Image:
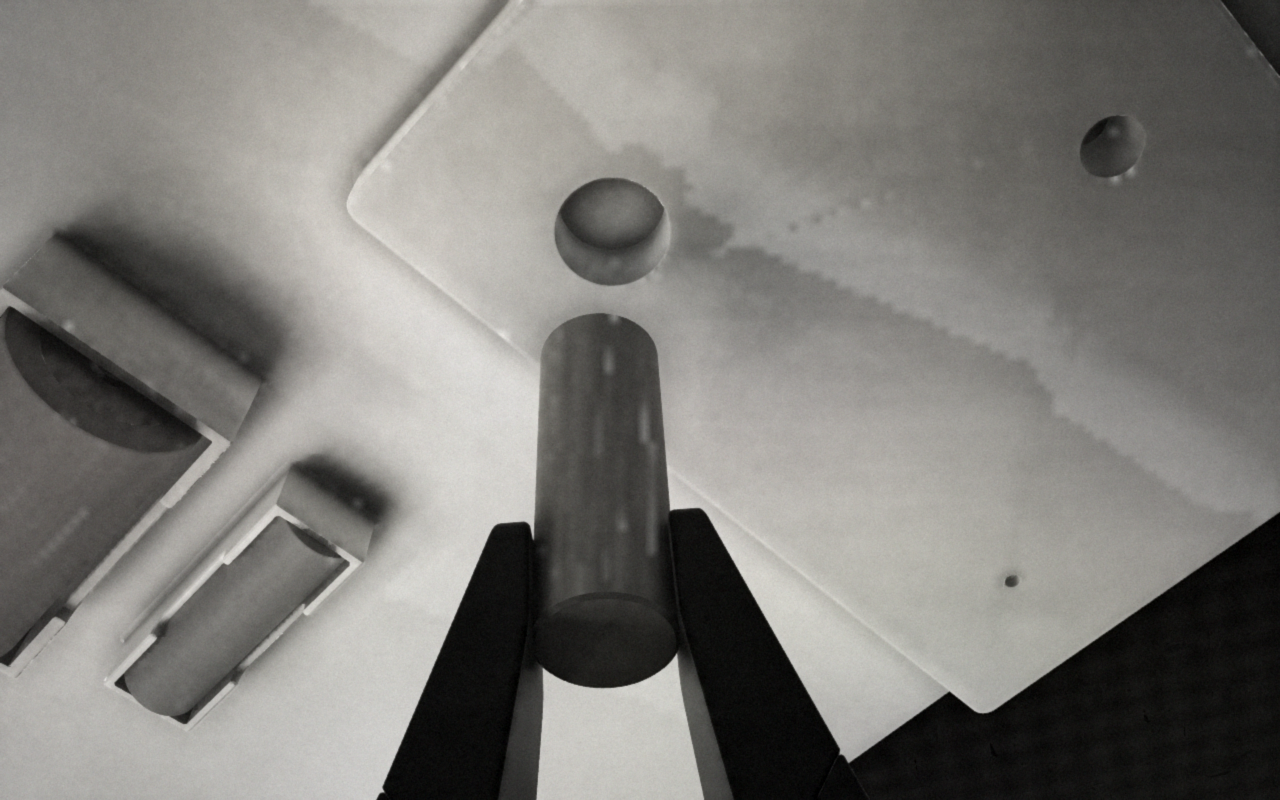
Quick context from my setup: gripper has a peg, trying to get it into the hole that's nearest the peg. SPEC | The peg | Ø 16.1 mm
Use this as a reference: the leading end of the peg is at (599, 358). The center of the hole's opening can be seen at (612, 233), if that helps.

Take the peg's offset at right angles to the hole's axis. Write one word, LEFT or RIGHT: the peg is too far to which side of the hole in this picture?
LEFT

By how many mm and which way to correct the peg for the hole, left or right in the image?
2 mm right

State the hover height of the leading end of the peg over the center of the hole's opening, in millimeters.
19 mm

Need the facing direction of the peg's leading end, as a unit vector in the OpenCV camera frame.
[-0.04, -0.65, 0.76]

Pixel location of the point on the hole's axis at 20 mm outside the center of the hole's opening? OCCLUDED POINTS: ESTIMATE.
(614, 290)

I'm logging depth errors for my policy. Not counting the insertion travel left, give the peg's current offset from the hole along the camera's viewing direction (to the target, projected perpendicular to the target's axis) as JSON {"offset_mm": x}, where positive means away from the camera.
{"offset_mm": 11}

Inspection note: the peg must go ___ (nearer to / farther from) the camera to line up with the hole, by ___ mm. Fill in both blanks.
Nearer to, 11 mm

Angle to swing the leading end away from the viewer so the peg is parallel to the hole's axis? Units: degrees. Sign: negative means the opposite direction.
10

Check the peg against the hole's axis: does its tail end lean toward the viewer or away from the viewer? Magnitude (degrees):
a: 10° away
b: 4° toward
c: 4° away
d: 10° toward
a

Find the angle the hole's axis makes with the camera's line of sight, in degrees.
22°

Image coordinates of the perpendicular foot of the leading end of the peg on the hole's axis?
(614, 288)

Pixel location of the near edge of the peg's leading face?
(598, 310)

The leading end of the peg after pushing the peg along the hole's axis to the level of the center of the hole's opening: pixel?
(599, 298)

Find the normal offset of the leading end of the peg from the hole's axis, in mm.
11 mm
